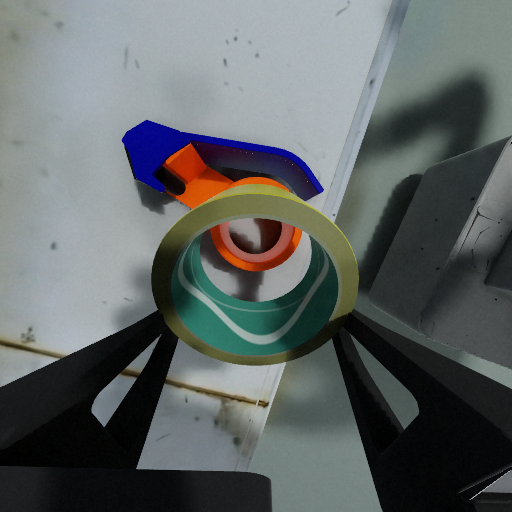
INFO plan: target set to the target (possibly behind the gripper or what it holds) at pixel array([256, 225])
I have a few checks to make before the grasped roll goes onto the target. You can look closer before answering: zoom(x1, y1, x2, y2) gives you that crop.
zoom(110, 140, 370, 400)
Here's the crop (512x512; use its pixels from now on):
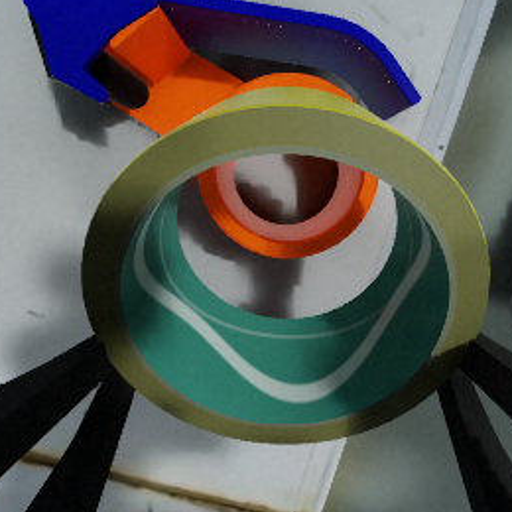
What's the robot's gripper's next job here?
Swing the grasped roll's top 18° toward the top of the picture, pivoting on its leading end. Move the grasped roll 1.6 mm right and 22.6 mm toward the top of the picture. Then guide it straight on.
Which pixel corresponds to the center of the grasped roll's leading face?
(286, 231)
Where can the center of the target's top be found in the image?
(289, 168)
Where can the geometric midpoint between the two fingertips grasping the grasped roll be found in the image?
(285, 327)
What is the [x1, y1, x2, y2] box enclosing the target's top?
[197, 73, 379, 258]
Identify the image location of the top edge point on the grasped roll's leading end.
(286, 86)
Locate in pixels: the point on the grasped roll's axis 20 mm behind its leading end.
(285, 260)
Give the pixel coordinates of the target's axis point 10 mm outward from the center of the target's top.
(289, 167)
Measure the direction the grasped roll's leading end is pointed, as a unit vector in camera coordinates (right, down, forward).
[0.01, -0.42, 0.91]
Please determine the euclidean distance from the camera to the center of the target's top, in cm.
14.8 cm
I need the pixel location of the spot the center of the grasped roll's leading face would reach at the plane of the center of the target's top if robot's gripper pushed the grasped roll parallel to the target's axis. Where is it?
(285, 224)
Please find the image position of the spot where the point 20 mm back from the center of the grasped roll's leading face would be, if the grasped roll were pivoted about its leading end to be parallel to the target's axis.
(288, 240)
